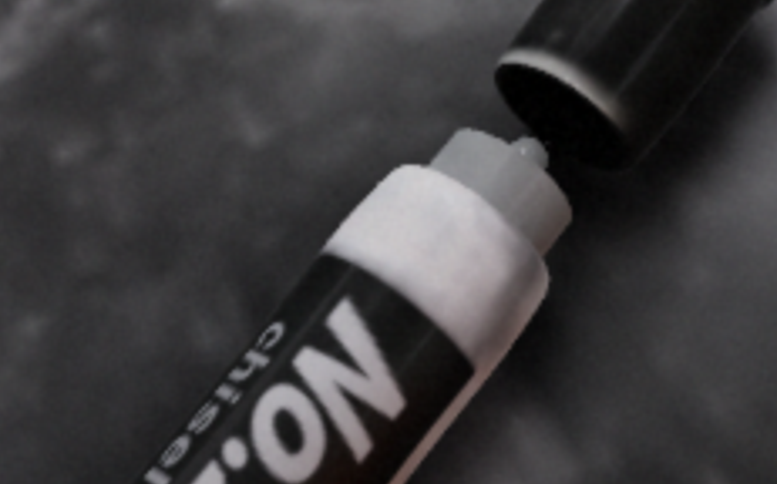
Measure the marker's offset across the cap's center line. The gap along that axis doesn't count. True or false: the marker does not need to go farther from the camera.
False
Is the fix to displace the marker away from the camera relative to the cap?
Yes
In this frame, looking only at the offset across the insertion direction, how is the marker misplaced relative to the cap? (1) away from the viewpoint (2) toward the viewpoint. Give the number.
2
